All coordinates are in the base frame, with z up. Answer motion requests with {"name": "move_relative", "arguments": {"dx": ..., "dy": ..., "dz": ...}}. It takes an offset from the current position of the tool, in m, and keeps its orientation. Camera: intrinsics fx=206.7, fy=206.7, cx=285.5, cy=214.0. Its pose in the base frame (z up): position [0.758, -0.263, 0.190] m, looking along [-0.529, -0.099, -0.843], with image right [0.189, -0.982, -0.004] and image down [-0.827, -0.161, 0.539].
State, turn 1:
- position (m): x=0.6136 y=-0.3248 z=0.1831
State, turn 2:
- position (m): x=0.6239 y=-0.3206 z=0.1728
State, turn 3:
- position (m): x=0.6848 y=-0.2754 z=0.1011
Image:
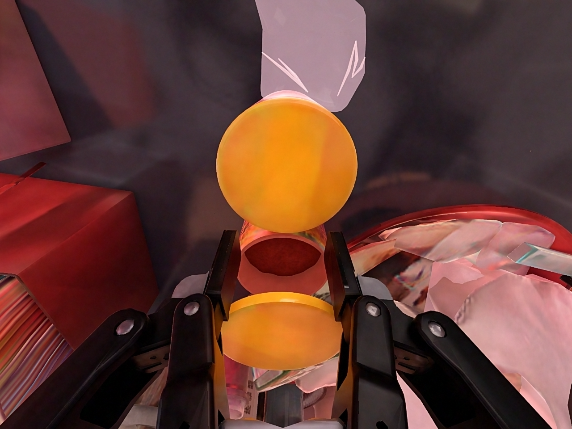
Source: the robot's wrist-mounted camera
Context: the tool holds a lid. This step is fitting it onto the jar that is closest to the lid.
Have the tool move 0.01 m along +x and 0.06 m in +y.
{"name": "move_relative", "arguments": {"dx": 0.0100, "dy": 0.0600, "dz": 0.0000}}
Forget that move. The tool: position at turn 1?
x=0.6136 y=-0.3248 z=0.1831
